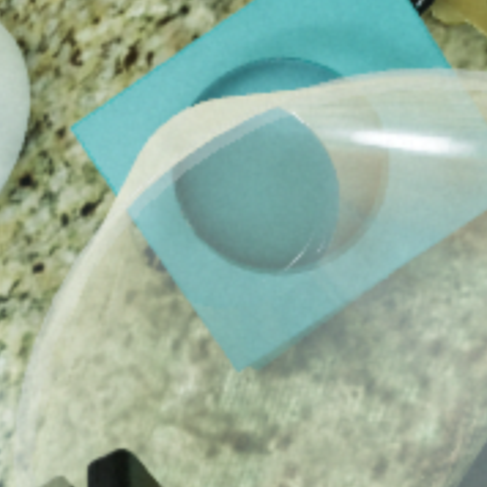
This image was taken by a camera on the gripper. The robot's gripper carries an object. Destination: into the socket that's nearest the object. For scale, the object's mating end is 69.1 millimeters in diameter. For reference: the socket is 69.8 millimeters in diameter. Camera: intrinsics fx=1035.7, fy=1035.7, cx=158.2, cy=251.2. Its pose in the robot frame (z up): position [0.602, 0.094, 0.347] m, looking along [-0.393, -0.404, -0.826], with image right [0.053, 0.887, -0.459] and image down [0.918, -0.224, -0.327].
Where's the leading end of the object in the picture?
(231,203)

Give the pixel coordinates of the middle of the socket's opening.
(280,167)

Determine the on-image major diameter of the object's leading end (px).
198

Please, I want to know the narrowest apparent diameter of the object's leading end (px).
190

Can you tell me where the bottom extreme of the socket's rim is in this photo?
(278,275)

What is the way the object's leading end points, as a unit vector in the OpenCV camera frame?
[-0.06, -0.24, 0.97]

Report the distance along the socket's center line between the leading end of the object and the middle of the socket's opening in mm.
Unclear from nearly end-on: about 0 to 16 mm. A look from the side would help.

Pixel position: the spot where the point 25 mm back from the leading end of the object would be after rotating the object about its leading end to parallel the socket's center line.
(236,211)

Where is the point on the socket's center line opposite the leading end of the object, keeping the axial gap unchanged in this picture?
(282,168)

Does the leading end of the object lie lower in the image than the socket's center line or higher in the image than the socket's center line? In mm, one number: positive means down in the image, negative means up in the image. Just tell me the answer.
10.9

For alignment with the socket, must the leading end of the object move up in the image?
Yes

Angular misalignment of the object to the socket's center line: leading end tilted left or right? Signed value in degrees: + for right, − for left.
-4.4

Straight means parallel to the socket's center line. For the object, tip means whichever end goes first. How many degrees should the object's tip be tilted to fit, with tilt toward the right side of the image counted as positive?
4.4°

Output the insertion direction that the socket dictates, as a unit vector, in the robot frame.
[-0.52, -0.36, -0.78]

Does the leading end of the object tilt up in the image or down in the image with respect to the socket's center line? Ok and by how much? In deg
5.8° up

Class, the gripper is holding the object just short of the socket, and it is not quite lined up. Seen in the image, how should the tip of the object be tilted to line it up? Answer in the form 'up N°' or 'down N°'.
down 5.8°

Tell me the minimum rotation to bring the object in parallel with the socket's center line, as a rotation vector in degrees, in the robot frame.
[3, -6, 1]

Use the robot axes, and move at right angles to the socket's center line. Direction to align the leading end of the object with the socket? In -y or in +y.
+y

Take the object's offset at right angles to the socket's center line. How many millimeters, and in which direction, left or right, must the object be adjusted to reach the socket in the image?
15.8 mm, right

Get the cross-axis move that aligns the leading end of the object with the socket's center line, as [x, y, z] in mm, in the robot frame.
[-8.4, 17.1, -2.3]
